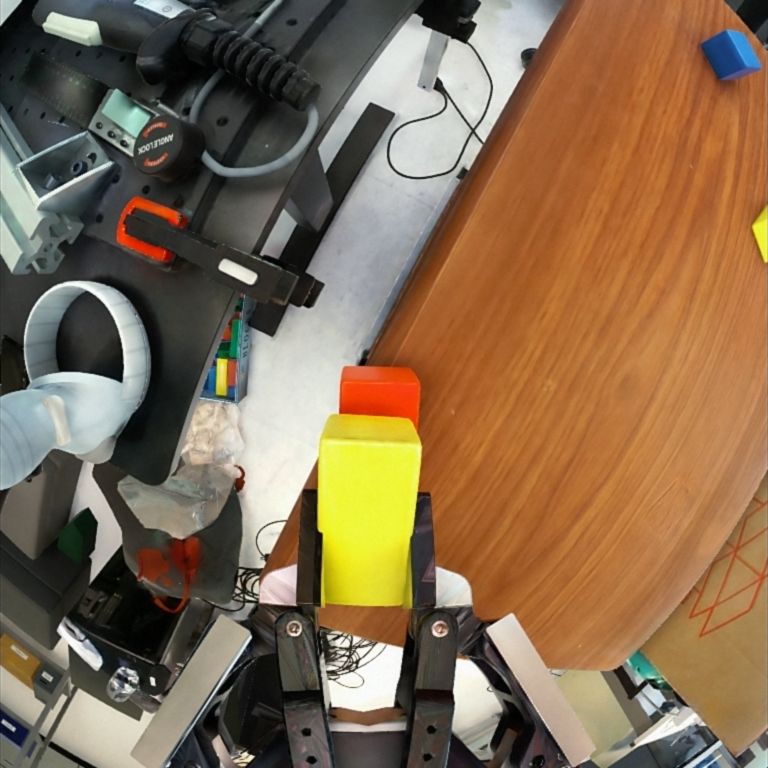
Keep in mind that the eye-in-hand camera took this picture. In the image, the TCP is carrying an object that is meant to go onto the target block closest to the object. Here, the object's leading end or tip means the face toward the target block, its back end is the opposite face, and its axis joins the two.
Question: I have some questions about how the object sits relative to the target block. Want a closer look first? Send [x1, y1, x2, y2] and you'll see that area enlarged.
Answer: [190, 250, 510, 570]
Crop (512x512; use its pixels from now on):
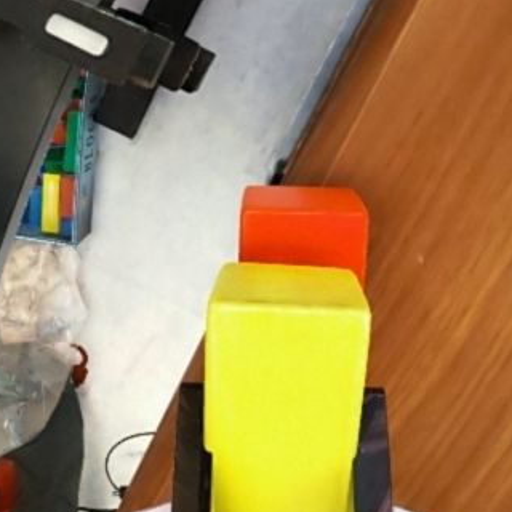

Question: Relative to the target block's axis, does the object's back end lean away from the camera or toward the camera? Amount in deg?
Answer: Toward, 4 deg

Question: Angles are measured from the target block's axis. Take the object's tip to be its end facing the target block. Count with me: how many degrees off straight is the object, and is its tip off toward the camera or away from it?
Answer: 4 degrees, away from the camera.

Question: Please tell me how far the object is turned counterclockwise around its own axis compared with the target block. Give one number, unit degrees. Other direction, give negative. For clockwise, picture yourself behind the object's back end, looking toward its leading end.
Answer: -2

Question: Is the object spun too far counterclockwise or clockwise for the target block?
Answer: Clockwise

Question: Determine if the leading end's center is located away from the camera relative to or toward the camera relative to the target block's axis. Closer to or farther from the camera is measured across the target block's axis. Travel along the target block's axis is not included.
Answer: Away

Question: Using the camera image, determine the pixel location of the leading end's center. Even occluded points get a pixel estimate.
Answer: (280, 389)

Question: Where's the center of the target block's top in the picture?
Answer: (299, 333)

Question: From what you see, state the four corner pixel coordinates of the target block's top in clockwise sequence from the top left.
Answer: (237, 208), (370, 211), (352, 437), (237, 436)

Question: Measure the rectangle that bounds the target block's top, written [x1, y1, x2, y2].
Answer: [237, 208, 370, 437]

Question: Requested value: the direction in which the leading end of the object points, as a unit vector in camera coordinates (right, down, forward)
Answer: [-0.05, -0.16, 0.98]

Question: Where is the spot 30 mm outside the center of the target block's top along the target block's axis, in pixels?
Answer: (307, 397)

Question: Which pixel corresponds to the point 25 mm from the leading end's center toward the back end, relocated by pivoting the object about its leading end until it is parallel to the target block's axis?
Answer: (283, 451)

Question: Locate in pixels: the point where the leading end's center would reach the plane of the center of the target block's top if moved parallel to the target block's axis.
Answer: (279, 371)
